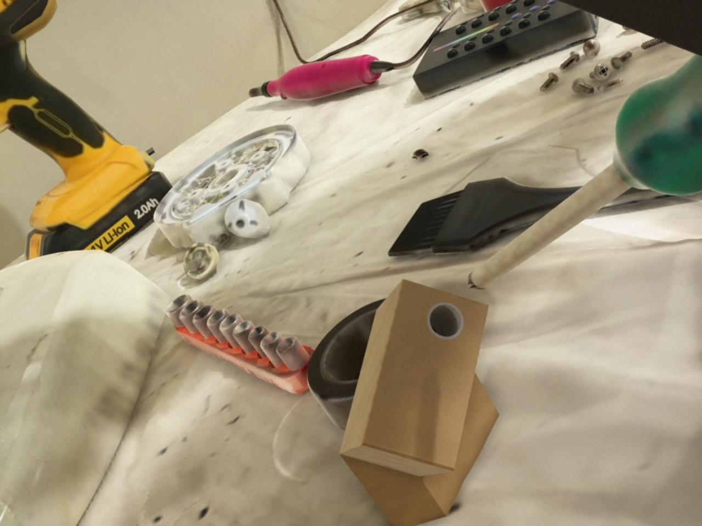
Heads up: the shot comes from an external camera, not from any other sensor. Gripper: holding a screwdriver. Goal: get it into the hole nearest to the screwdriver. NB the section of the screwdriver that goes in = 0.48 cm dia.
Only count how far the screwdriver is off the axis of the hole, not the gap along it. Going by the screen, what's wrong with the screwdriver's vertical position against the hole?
It's high
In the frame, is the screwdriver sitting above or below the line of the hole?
Above
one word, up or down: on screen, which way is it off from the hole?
up
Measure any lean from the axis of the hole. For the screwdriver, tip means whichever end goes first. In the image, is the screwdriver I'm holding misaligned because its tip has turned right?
No
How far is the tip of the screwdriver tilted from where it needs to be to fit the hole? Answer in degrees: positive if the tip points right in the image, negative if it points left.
-3°
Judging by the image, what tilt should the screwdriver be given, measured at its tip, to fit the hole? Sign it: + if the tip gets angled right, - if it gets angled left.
3°
